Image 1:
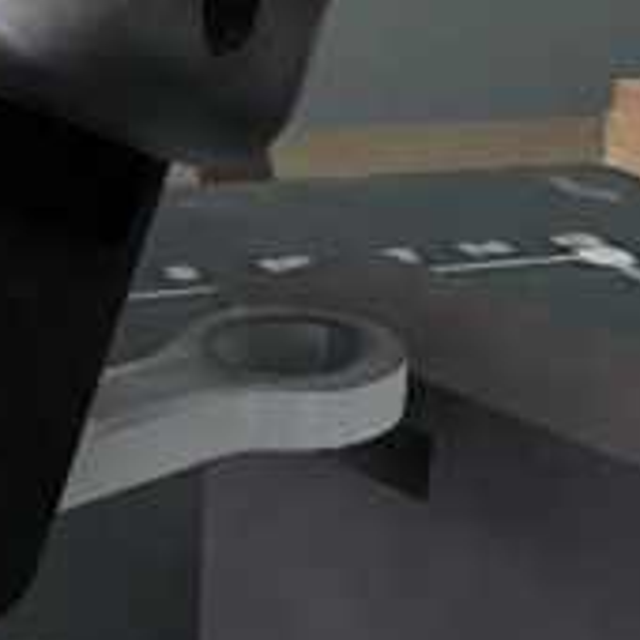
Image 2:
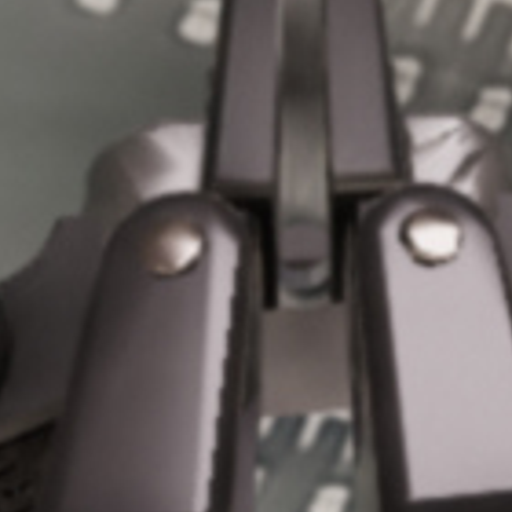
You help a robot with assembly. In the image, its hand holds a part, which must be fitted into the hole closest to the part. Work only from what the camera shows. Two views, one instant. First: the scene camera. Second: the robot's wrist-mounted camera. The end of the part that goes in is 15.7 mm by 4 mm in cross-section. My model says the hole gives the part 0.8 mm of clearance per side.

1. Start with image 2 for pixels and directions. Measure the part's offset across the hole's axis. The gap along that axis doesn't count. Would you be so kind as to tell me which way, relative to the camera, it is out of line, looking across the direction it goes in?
Toward the camera
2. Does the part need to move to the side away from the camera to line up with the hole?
Yes
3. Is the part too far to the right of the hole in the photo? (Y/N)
N
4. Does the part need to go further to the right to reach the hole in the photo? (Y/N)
Y
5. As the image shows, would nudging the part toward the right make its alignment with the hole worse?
No
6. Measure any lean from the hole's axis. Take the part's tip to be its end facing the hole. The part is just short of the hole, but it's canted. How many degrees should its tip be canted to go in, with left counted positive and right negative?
-4°
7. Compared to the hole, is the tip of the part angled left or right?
Left.
